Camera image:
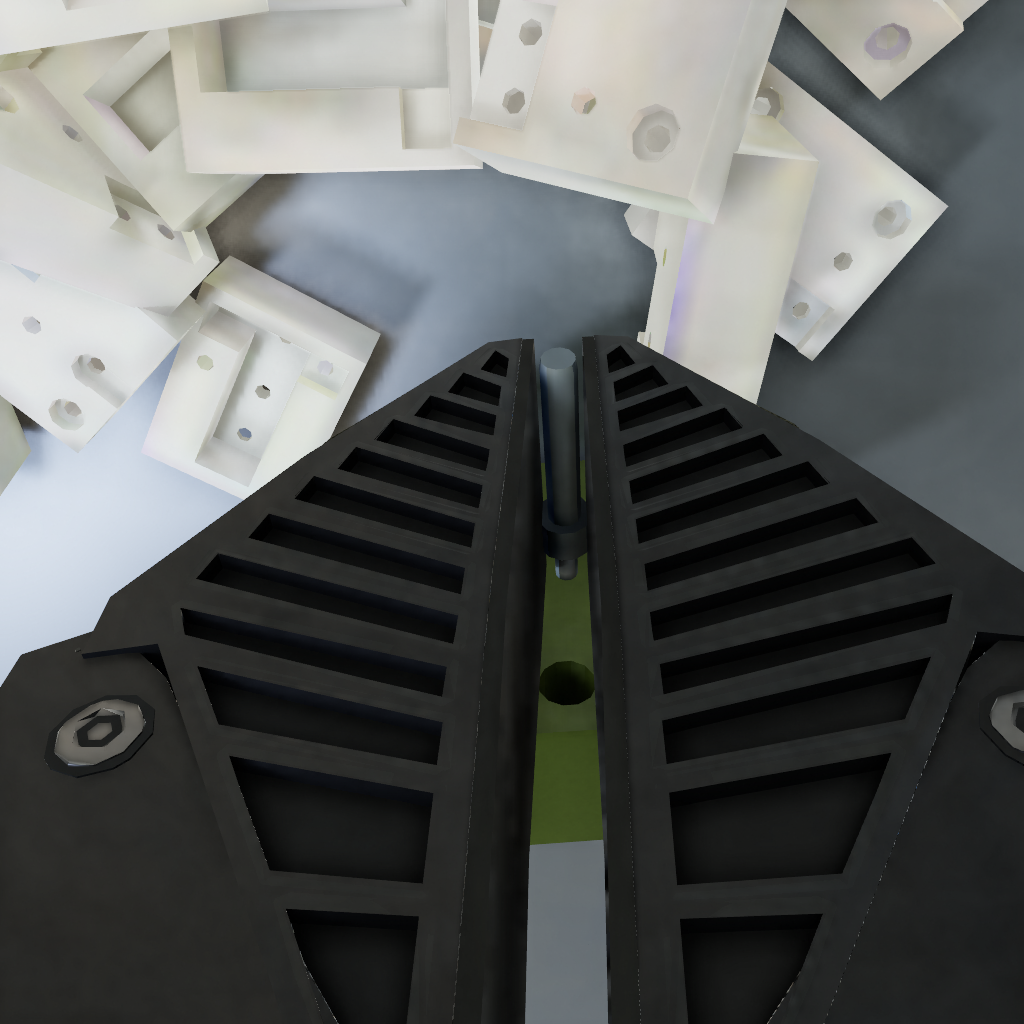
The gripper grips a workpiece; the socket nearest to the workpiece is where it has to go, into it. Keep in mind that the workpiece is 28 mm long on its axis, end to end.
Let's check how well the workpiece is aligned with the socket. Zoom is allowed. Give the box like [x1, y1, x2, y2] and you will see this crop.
[300, 210, 910, 820]
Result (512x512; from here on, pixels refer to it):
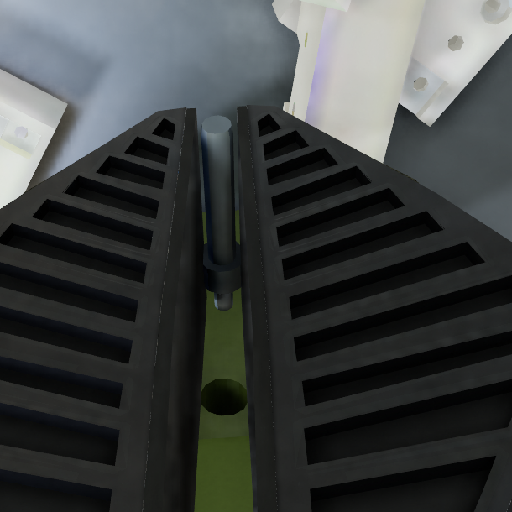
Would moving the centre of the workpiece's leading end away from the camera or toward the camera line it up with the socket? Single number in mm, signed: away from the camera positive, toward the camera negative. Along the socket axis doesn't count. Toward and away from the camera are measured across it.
6.5
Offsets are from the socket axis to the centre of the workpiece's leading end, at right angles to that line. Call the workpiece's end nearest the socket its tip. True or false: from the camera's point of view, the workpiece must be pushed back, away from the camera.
True
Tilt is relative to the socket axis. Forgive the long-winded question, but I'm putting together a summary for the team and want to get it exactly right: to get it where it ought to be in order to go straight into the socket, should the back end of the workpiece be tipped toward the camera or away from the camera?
Away
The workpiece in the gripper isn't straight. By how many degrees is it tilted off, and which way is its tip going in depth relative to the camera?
9.4°, tip away from the camera
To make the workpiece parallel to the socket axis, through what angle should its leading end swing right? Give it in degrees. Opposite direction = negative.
-1.2
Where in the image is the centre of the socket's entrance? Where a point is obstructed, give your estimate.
(224, 396)
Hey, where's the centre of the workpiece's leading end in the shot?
(223, 303)
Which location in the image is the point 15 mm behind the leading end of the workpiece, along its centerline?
(221, 217)
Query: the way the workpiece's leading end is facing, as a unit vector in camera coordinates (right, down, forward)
[0.06, 0.72, 0.69]
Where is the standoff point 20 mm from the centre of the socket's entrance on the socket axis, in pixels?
(224, 295)
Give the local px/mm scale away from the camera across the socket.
4.6
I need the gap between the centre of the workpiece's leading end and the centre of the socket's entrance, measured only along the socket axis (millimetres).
23.8
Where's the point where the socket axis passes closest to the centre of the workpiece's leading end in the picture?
(224, 274)
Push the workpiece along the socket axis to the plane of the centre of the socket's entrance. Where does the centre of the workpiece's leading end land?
(223, 427)
